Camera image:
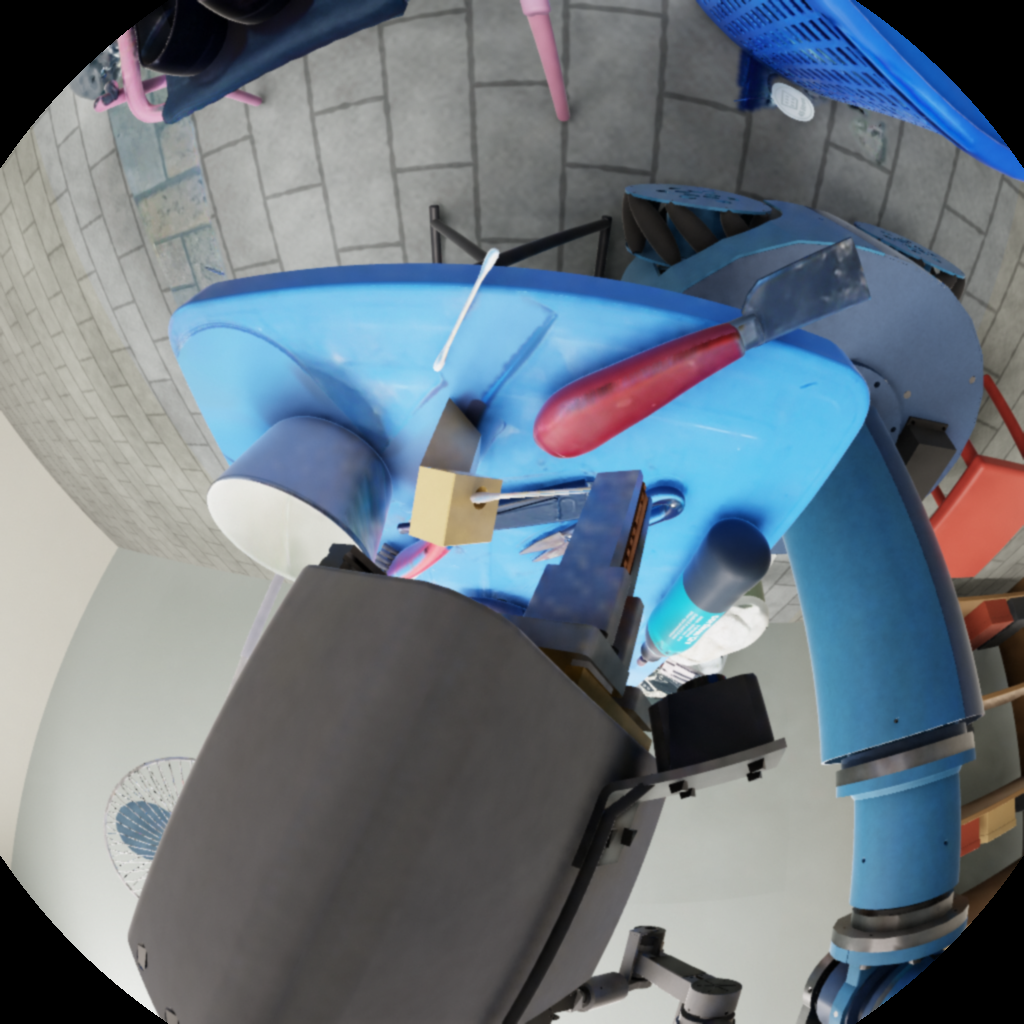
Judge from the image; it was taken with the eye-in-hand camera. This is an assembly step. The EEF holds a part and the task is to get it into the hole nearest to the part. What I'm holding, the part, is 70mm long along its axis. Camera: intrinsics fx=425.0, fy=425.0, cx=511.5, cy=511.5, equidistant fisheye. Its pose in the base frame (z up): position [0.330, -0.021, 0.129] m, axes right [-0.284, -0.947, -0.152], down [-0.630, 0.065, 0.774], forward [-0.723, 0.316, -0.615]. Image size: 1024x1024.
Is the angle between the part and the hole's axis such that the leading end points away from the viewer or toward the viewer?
away
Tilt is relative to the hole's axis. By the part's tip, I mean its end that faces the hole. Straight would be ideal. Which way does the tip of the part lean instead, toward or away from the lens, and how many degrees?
Away from the lens, 3°
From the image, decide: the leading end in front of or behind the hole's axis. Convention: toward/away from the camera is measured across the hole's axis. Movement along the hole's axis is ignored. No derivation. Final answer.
in front
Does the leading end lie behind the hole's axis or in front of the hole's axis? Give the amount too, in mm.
in front, 7.0 mm
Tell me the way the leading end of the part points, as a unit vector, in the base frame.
[-0.19, 0.97, -0.18]
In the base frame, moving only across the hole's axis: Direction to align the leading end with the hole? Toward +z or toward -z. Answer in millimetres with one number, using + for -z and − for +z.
4.5
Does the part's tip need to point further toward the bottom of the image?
No
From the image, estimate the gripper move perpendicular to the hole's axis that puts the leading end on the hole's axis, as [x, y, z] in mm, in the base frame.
[-5.3, -1.7, -4.5]
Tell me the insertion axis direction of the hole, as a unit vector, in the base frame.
[0.00, 0.94, -0.35]
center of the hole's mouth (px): [480, 498]
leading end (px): [471, 498]
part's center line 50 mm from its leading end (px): [581, 489]
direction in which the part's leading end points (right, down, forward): [-0.84, 0.04, 0.55]
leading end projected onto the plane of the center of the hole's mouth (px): [470, 498]
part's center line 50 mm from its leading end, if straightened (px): [580, 525]
